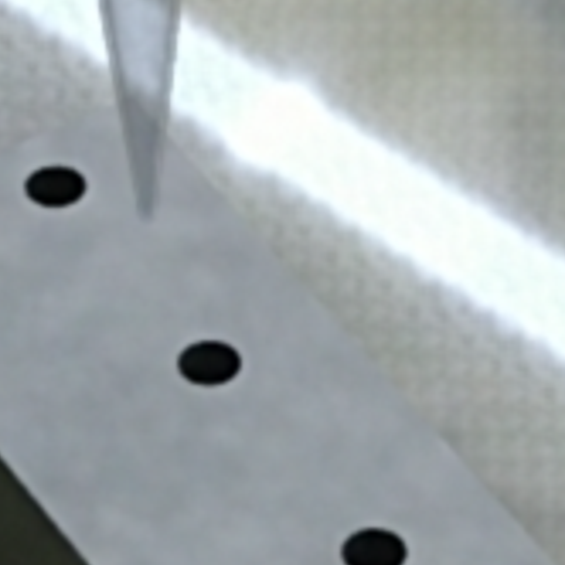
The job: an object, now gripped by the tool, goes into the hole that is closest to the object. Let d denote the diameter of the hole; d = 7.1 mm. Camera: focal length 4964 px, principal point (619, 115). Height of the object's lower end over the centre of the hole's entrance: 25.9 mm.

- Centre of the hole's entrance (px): (209, 363)
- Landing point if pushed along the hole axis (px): (151, 386)
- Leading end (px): (147, 215)
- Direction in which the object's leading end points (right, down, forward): [-0.05, 0.61, 0.79]
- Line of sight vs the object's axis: 37°
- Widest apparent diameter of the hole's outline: 65 px
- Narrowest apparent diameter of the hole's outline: 47 px
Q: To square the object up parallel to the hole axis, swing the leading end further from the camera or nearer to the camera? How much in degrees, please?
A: Nearer, 9°
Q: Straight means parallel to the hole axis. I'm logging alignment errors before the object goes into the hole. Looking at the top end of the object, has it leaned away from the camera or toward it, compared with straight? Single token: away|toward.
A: toward
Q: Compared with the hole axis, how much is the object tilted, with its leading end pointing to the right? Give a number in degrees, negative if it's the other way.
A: 0
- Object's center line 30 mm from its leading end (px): (141, 39)
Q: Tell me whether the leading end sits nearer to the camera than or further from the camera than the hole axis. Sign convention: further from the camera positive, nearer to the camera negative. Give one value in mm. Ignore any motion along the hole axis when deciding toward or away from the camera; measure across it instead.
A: -3.3
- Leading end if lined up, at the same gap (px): (208, 193)
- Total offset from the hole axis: 7.2 mm
